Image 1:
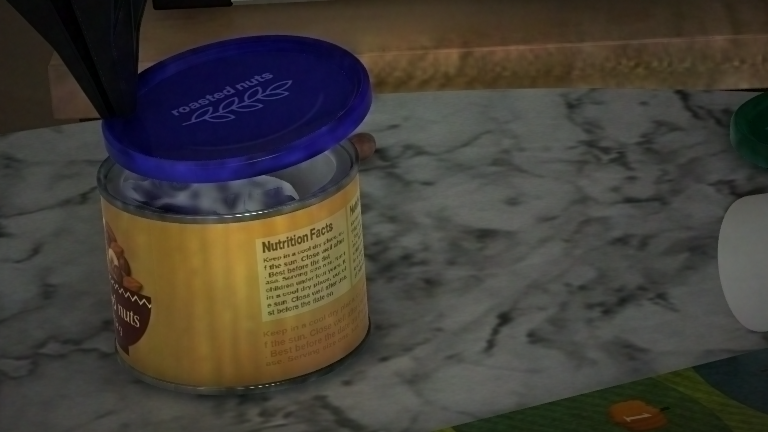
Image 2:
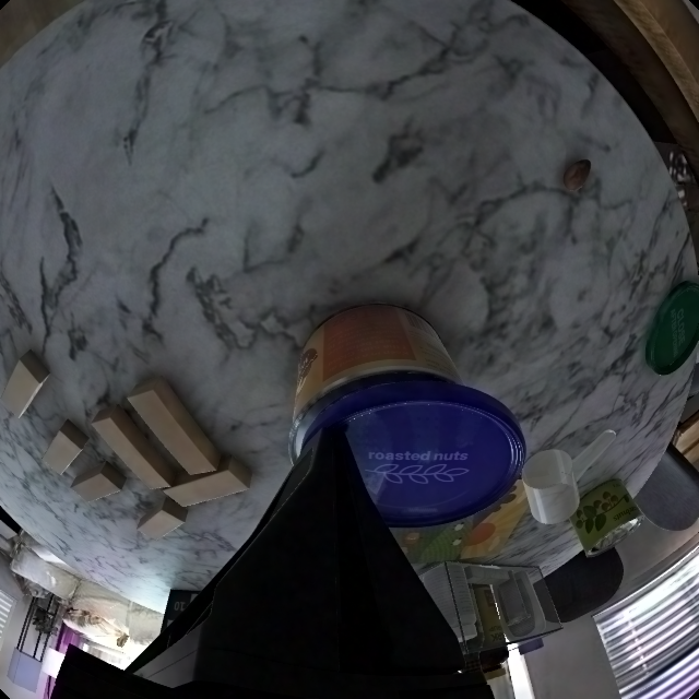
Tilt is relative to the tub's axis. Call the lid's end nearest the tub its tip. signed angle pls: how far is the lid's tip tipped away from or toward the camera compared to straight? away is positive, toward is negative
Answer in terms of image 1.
+6.6°
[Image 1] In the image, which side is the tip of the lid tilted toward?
Right
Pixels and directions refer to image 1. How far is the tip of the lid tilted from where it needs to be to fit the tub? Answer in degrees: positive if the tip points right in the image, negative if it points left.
+5.7°
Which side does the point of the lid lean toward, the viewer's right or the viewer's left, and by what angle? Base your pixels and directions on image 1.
The viewer's right, 5.7°
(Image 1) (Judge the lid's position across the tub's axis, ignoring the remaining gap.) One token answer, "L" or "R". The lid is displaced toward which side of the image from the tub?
R
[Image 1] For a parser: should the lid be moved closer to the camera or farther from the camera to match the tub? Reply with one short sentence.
It should be moved closer to the camera.
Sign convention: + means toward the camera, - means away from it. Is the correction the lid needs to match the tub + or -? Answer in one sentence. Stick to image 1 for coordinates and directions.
The correction is +.
